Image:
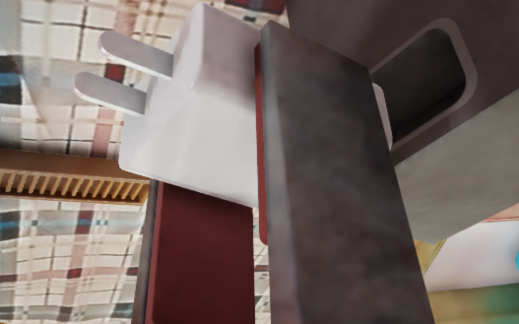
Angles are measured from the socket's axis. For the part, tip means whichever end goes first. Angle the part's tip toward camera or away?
away

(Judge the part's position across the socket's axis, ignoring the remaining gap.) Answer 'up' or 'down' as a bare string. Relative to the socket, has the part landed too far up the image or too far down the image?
down

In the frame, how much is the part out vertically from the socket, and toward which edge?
18 mm, toward the bottom edge
